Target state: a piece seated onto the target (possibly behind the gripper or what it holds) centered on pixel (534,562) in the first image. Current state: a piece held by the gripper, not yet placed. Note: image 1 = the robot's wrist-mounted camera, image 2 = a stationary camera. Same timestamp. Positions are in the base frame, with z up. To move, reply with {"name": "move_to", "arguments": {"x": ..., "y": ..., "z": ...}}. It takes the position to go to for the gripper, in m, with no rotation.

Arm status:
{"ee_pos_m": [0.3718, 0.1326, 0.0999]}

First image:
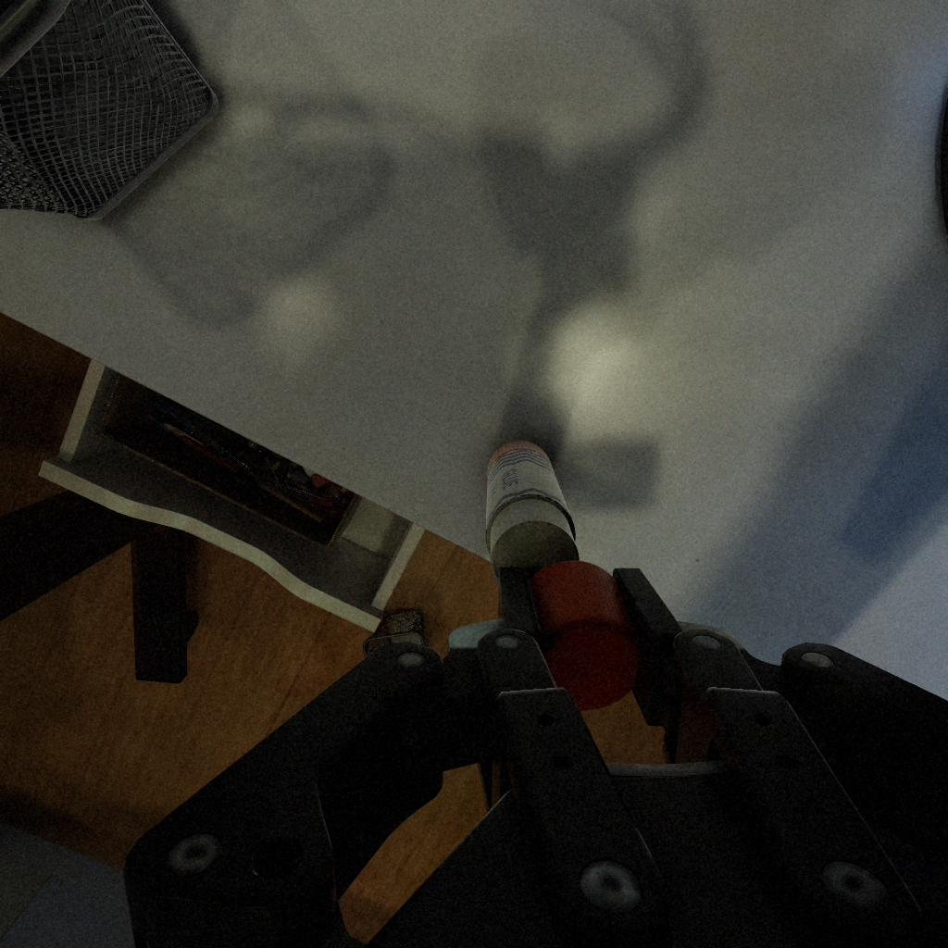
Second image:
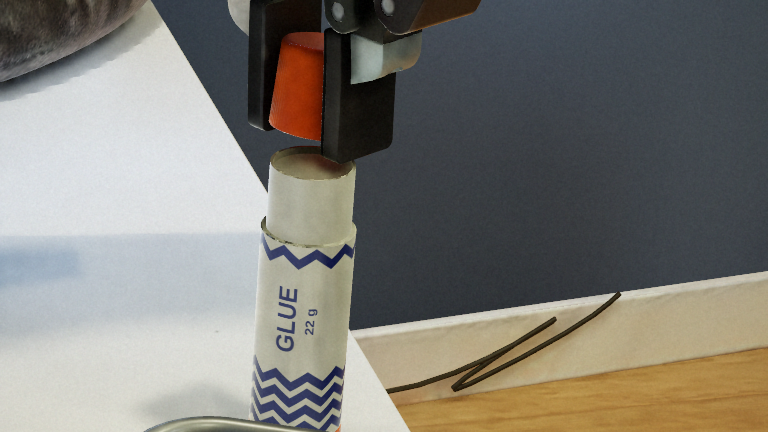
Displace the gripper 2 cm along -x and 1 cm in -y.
{"name": "move_to", "arguments": {"x": 0.3518, "y": 0.1226, "z": 0.0999}}
